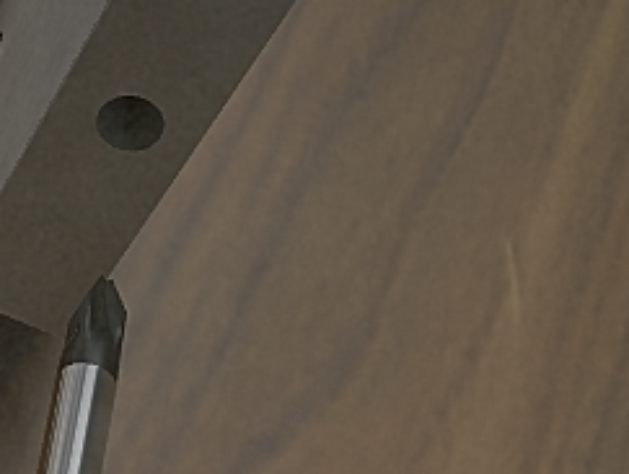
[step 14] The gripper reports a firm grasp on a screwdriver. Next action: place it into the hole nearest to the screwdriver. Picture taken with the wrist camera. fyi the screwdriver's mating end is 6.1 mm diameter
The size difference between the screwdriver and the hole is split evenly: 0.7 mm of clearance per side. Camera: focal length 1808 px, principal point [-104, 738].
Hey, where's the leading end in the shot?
[104, 281]

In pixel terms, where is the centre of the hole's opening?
[130, 123]

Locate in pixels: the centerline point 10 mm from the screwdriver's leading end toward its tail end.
[90, 354]

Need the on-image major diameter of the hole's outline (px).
68 px

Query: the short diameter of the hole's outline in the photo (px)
55 px

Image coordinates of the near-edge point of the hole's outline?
[134, 95]

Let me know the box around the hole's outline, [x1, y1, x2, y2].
[96, 95, 164, 151]

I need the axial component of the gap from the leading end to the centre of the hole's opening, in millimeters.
26.3 mm

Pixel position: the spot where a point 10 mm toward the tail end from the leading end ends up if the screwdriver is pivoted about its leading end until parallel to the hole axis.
[92, 355]

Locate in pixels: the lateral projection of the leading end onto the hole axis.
[100, 299]

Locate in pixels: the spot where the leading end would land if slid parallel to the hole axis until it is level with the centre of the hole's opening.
[134, 106]

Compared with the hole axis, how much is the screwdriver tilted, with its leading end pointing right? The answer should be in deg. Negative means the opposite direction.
+1

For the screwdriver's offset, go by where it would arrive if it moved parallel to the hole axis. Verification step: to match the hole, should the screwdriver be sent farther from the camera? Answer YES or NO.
YES

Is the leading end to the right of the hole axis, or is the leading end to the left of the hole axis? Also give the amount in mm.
Right, 0.1 mm

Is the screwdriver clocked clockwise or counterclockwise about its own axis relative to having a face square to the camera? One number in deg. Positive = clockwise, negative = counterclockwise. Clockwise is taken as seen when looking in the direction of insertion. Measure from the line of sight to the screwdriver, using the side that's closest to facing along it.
+18
